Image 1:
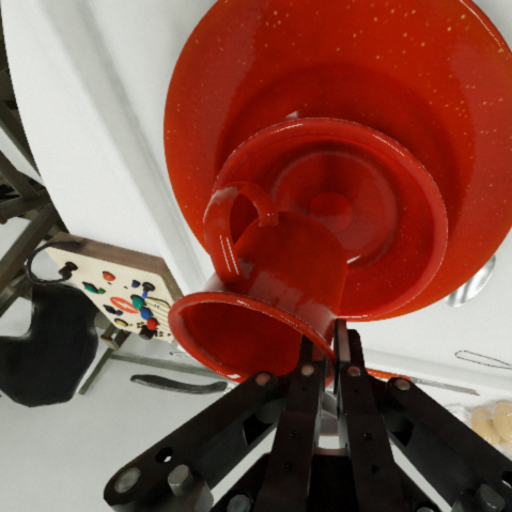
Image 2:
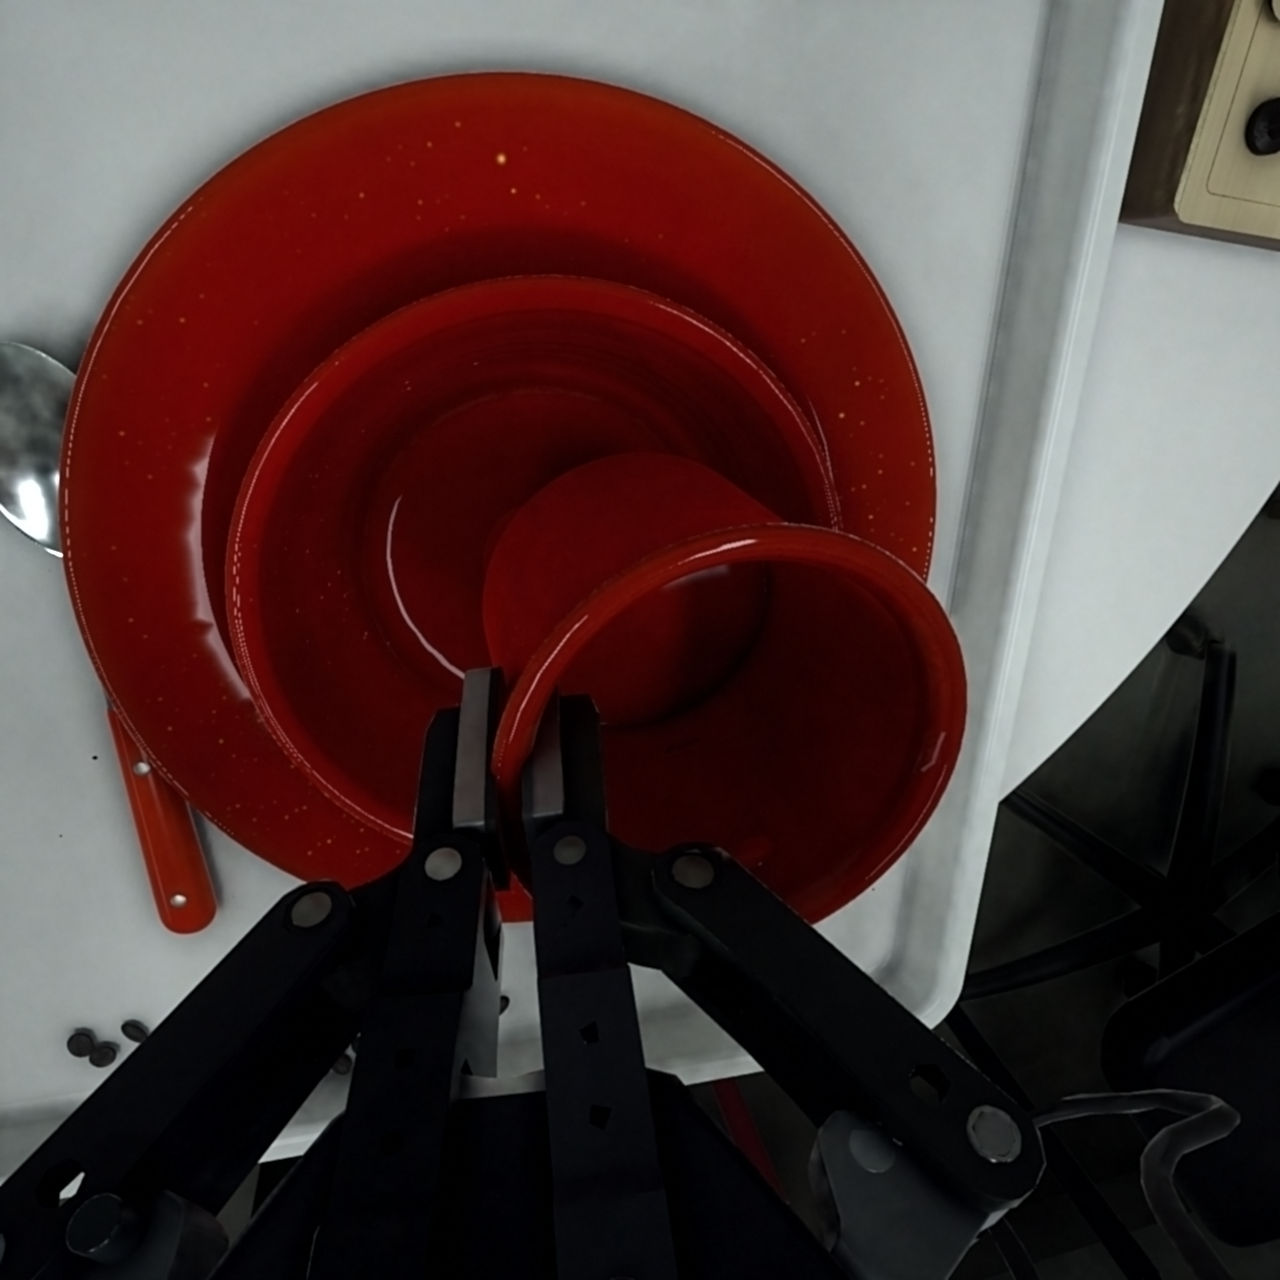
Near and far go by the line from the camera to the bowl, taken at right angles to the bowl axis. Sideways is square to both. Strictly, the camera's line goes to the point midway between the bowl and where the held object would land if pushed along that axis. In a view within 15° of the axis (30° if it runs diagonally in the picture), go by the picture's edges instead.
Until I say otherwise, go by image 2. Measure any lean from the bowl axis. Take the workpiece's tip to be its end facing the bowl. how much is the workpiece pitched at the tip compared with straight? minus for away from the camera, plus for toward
+3.8°

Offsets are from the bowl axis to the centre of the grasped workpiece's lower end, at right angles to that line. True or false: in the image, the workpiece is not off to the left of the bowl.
True

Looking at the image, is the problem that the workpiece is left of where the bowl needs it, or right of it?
It's right of it.
